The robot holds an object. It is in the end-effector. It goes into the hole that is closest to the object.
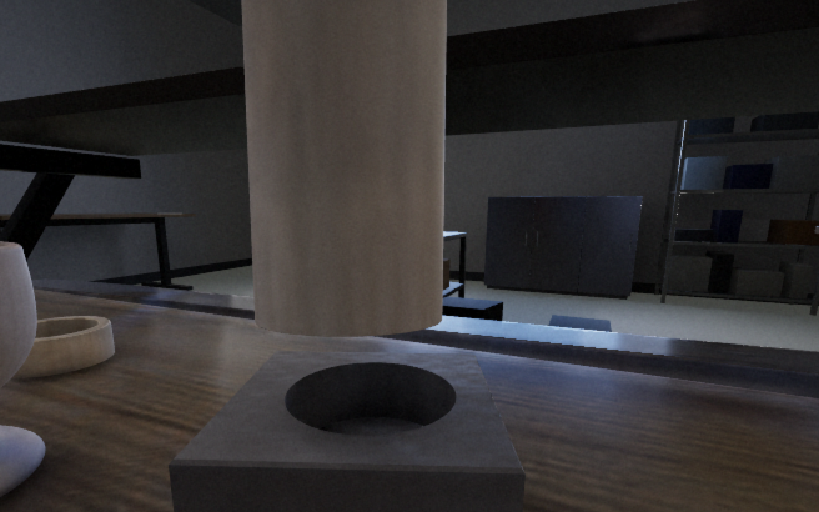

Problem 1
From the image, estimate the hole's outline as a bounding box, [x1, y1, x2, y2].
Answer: [284, 362, 455, 435]
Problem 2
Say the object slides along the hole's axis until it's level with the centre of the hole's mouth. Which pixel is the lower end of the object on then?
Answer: (352, 405)
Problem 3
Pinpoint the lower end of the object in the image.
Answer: (350, 317)
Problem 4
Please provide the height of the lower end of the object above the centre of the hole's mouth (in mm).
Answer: 15.5
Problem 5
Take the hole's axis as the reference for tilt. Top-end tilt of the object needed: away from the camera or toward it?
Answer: The top end needs tilting 5° toward the camera.
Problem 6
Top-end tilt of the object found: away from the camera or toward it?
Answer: The top end is tilted 5° away from the camera.
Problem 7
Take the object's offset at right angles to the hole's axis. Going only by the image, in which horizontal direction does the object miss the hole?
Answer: Leftward
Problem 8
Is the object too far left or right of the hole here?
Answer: left
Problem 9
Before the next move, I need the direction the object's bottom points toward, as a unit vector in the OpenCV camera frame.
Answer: [0.00, 0.99, 0.13]
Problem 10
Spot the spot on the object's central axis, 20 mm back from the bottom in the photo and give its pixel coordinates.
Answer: (349, 193)
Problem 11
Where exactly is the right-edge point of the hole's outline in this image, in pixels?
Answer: (454, 389)
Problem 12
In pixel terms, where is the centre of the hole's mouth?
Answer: (371, 391)
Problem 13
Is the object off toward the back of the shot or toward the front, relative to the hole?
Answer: Toward the front
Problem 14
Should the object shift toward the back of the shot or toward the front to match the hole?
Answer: Toward the back
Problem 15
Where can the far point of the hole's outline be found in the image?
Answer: (369, 362)
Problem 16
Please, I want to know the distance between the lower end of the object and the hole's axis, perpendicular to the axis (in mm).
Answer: 6.3
